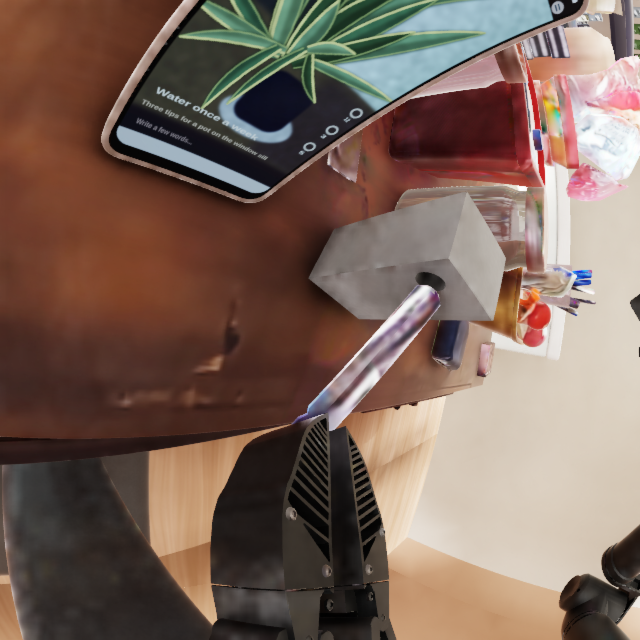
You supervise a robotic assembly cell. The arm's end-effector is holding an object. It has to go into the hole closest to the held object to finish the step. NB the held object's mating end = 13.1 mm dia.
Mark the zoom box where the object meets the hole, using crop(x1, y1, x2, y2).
crop(310, 240, 450, 380)
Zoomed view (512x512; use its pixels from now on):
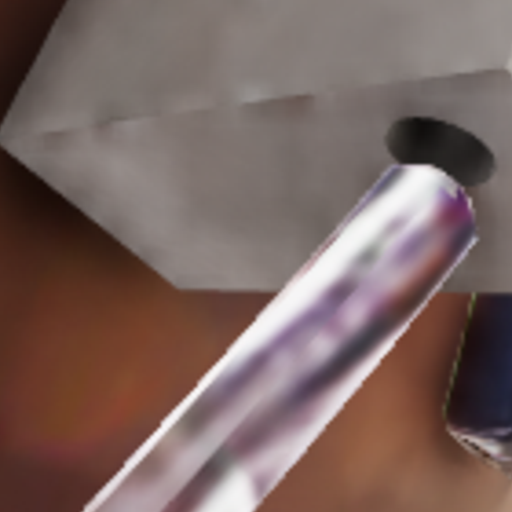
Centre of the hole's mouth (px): (440, 153)
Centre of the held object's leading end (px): (444, 189)
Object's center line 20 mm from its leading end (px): (336, 318)
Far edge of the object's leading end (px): (439, 207)
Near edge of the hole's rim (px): (449, 122)
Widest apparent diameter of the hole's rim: 117 px
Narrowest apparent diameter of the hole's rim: 60 px
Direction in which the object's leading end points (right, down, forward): [0.67, -0.73, 0.10]
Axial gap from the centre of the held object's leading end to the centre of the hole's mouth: 4.3 mm
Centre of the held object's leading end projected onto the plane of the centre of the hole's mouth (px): (454, 158)

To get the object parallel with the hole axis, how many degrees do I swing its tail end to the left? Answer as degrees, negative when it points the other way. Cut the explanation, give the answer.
-19

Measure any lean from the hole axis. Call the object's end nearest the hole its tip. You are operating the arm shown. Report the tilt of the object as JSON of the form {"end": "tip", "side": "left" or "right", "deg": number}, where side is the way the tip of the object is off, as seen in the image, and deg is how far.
{"end": "tip", "side": "right", "deg": 19}

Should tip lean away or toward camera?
away

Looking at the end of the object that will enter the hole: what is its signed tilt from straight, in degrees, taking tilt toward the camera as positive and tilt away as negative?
6°
